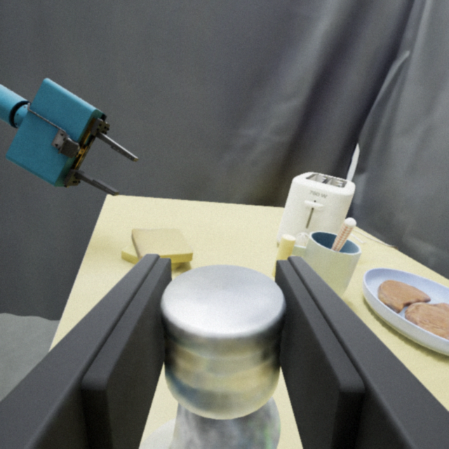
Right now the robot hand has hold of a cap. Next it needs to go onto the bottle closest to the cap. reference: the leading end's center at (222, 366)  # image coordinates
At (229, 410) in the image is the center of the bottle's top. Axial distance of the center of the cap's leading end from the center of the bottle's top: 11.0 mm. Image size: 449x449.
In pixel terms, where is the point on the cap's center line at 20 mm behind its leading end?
(223, 299)

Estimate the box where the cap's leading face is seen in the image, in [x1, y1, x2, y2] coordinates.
[164, 328, 278, 423]

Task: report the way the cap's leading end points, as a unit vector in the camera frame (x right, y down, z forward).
[-0.02, 0.95, 0.30]

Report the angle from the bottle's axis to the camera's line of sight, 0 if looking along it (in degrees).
34°

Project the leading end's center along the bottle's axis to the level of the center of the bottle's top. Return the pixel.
(215, 395)

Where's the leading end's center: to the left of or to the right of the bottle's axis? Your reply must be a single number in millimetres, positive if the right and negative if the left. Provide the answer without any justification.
-5

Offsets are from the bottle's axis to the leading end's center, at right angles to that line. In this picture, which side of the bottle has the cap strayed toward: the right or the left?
It has strayed toward the left.

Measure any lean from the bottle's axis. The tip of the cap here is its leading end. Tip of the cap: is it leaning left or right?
Right.

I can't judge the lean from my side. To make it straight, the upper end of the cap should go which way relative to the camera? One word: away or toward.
toward

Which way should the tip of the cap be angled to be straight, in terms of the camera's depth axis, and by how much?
Away from the camera, 2°

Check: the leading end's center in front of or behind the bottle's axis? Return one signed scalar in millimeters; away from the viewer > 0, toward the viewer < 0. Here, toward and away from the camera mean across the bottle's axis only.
+3
